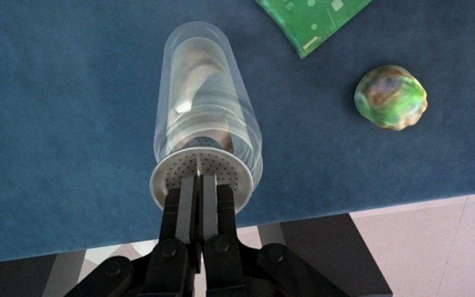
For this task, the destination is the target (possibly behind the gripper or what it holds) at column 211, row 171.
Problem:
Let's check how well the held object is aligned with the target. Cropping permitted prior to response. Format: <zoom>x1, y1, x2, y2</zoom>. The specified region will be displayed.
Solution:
<zoom>100, 40, 300, 240</zoom>
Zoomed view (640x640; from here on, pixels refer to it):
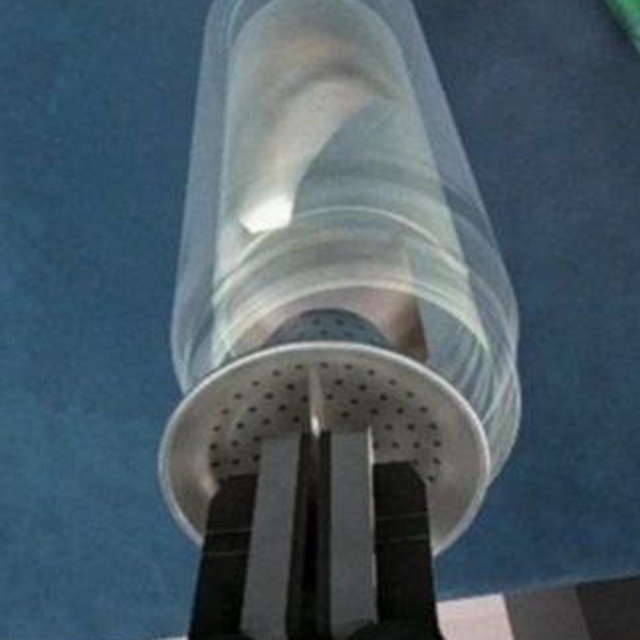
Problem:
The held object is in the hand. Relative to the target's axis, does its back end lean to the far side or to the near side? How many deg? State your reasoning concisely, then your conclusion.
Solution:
If it were straight, the held object would be seen about 31° from end-on
It's seen about 37° from end-on
Its back end leans 37 - 31 = 6° to the far side, so its leading end points to the near side
Answer: 6 deg to the far side
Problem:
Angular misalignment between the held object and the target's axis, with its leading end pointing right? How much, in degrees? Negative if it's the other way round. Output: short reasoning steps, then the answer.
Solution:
Leading end at (328, 360)
10 mm back along its center line: (327, 399)
If it were straight, that would be at (331, 394)
The difference has a component of 4.4 px left
At about 6.64 px/mm, that's 4.4 / 6.64 = 0.7 mm
Its back end leans asin(0.7 / 10) = 4° that way, so its leading end points right
Answer: 4
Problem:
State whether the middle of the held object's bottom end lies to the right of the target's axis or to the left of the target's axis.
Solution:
left
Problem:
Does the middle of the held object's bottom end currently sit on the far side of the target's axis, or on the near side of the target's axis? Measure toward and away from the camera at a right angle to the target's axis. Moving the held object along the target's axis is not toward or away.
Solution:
near side
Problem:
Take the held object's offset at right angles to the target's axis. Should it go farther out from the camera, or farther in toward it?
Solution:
Farther out from the camera, 13.3 mm.
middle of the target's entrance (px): (356, 419)
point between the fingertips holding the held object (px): (325, 512)
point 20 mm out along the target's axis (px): (364, 492)
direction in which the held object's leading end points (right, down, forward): [-0.06, -0.59, 0.81]
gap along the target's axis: 2.6 mm
